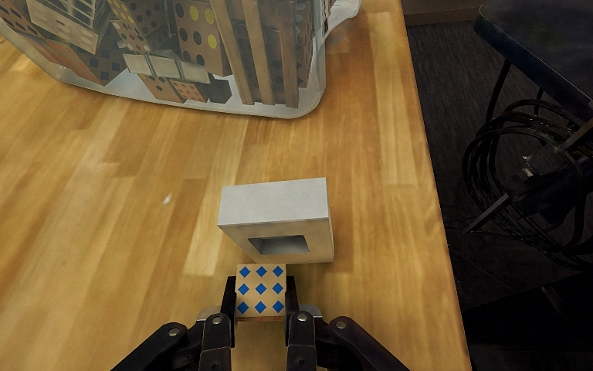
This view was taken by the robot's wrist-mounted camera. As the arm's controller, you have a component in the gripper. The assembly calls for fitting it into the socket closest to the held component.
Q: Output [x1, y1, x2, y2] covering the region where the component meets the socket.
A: [190, 190, 350, 350]
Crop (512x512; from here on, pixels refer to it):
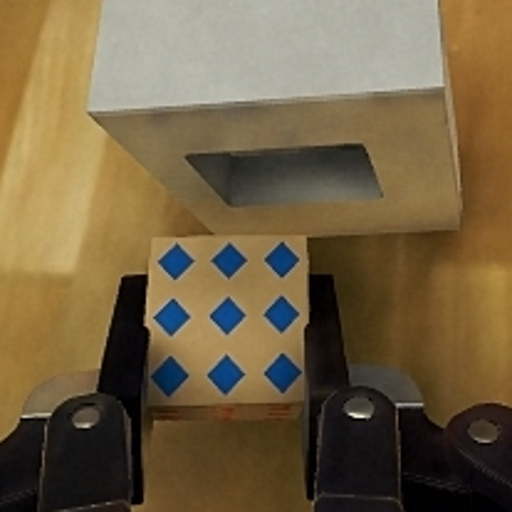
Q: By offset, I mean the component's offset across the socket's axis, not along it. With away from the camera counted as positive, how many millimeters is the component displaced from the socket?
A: 16.2 mm
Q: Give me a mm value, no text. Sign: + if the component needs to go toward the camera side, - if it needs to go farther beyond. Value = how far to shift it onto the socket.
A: 16.2
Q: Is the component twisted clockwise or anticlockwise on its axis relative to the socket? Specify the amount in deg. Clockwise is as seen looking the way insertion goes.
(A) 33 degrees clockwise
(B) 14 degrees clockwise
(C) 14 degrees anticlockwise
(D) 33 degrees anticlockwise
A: B
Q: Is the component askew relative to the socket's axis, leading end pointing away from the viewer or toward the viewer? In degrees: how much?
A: 0 degrees
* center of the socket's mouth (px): (290, 178)
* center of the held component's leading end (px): (231, 250)
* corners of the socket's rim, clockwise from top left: (181, 154), (363, 142), (385, 198), (229, 207)
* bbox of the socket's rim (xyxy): [181, 142, 385, 207]
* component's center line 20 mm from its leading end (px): (226, 354)
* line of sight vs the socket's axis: 72 degrees
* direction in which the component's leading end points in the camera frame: [-0.01, -0.86, 0.50]
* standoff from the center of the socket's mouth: 10.2 mm
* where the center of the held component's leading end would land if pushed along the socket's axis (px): (234, 201)
